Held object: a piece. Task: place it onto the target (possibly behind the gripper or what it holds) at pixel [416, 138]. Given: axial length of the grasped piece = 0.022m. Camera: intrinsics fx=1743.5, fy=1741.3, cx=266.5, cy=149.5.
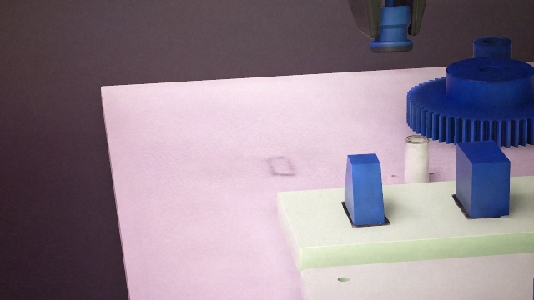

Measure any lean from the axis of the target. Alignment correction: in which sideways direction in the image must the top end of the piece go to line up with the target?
Right

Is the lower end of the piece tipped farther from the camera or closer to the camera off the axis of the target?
Closer

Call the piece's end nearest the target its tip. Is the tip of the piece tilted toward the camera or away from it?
toward

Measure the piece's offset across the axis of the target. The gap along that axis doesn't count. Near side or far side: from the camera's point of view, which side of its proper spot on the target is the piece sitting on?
Near side
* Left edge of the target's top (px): (404, 138)
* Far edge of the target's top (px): (416, 134)
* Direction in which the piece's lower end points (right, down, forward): [0.05, 0.99, 0.10]
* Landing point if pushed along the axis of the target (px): (391, 140)
